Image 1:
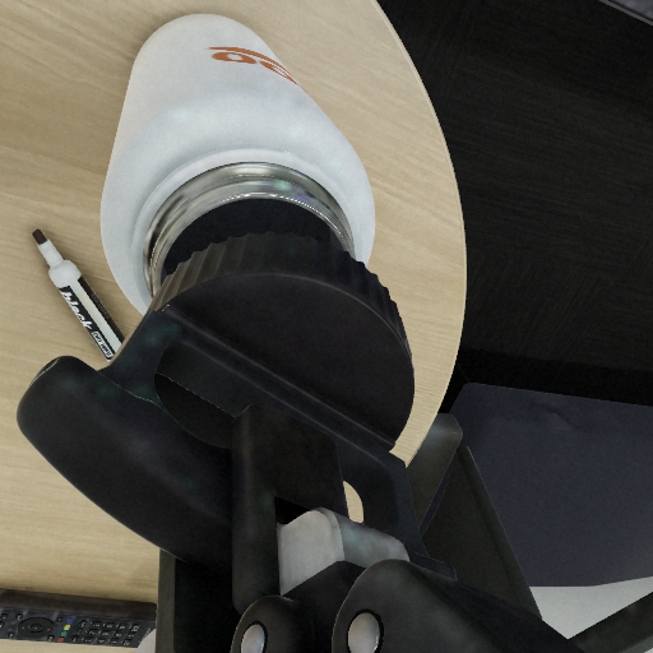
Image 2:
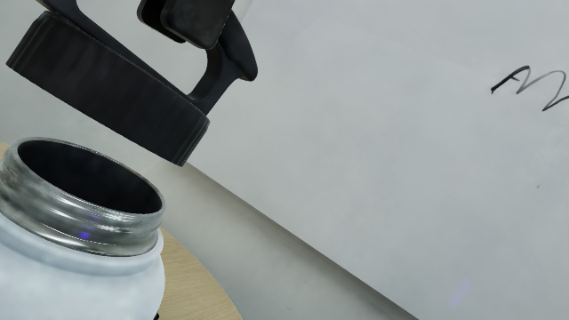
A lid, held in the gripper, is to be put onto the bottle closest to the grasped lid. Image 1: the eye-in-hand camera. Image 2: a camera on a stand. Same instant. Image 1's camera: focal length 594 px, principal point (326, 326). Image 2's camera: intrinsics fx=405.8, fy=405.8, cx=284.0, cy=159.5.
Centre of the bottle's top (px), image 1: (258, 288)
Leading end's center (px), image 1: (276, 348)
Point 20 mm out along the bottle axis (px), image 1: (268, 327)
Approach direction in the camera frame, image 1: [-0.22, -0.55, 0.81]
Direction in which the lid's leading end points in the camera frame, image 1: [-0.03, -0.55, 0.83]
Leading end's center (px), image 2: (101, 120)
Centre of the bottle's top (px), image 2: (97, 174)
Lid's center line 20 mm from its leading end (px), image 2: (131, 75)
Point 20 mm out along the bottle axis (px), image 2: (122, 128)
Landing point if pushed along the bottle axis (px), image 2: (77, 164)
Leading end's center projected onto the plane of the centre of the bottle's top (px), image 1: (266, 310)
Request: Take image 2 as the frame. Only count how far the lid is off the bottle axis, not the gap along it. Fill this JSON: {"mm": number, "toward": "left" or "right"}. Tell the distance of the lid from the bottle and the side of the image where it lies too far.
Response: {"mm": 7.5, "toward": "left"}
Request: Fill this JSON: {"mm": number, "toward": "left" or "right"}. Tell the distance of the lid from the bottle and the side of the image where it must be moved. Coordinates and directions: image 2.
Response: {"mm": 7.5, "toward": "right"}
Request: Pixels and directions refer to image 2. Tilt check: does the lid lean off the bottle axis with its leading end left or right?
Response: Left
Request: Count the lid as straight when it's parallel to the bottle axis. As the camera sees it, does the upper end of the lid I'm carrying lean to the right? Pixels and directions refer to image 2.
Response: Yes
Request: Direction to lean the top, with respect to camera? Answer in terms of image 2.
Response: Toward the camera.
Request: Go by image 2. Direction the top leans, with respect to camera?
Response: Away from the camera.
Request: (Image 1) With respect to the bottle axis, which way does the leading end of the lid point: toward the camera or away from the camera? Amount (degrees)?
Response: Away, 2.4°
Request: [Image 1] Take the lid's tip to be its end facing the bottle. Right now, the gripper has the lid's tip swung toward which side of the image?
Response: Right
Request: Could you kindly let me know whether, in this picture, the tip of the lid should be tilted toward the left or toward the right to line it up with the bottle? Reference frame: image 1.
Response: The tip should be tilted toward the left.
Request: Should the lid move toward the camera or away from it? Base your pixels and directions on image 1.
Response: toward
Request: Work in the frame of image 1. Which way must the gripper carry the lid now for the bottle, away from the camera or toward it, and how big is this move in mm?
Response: Toward the camera, 7.6 mm.
